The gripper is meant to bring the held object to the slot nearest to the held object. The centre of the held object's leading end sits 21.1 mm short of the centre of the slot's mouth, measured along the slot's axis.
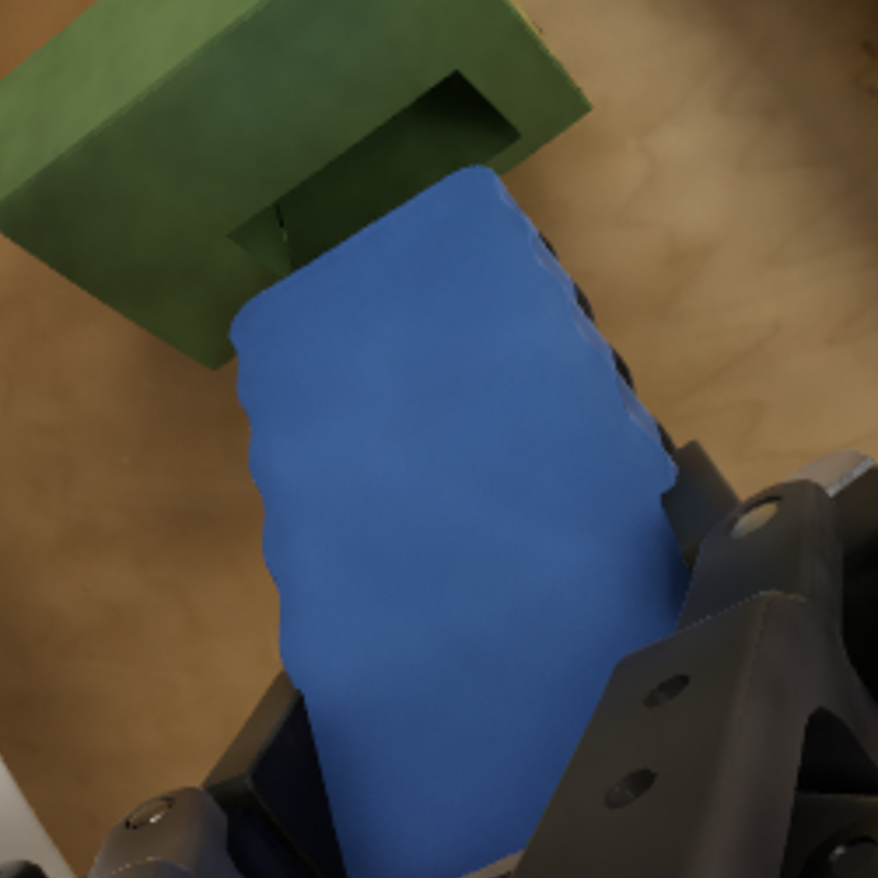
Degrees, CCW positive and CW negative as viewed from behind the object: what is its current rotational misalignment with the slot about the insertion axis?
-6°
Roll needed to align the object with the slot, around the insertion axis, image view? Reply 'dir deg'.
ccw 6
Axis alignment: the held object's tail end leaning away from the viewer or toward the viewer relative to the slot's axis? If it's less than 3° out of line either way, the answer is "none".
toward
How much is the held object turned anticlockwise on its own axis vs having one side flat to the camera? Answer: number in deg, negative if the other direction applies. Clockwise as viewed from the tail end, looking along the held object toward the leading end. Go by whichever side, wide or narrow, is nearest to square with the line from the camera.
+17
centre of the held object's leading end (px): (387, 272)
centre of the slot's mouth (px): (375, 187)
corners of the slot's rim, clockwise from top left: (224, 236), (459, 66), (522, 136), (300, 291)
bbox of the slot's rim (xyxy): [224, 66, 522, 291]
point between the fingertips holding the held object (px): (531, 623)
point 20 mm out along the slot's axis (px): (405, 261)
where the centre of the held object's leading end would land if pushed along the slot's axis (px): (357, 193)
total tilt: 10°
